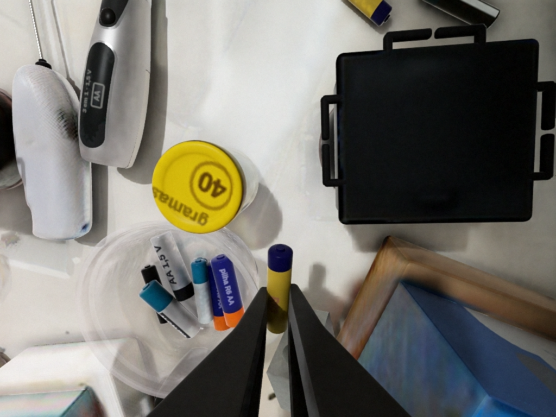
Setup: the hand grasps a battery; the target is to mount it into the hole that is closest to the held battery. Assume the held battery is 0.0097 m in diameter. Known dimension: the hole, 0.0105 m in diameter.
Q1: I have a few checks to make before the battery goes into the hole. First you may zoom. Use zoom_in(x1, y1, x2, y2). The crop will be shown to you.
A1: zoom_in(220, 240, 350, 370)
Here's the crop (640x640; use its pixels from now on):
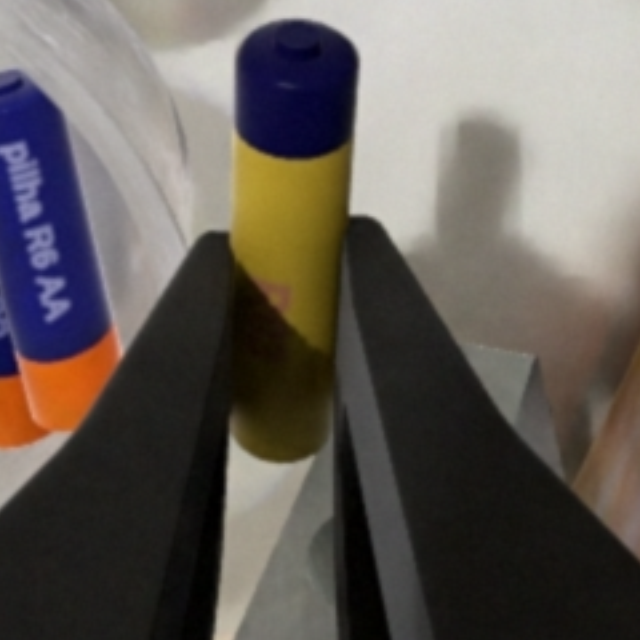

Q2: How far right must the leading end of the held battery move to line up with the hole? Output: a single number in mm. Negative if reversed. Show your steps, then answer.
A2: Leading end at (280, 421), hole at (358, 556)
Gap along the axis ≈ 19.9 mm
Pushed straight in, it lands at (328, 561)
Its miss has a component of 30.9 px left
Scale that way ≈ 10.35 px/mm
Offset = 30.9 / 10.35 = 3.0 mm
=> 3.0

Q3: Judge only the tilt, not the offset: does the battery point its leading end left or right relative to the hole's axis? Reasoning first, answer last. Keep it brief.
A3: Leading end at (280, 421)
30 mm back along its center line: (292, 159)
If it were straight, that would be at (194, 168)
The difference has a component of 95.4 px right
At about 12.44 px/mm, that's 95.4 / 12.44 = 7.7 mm
Its back end leans asin(7.7 / 30) = 15° that way, so its leading end points left
=> Left
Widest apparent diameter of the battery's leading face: 107 px
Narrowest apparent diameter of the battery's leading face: 91 px
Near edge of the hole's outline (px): (376, 606)
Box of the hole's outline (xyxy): [305, 506, 412, 610]
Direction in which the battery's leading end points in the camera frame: [-0.03, 0.90, 0.43]
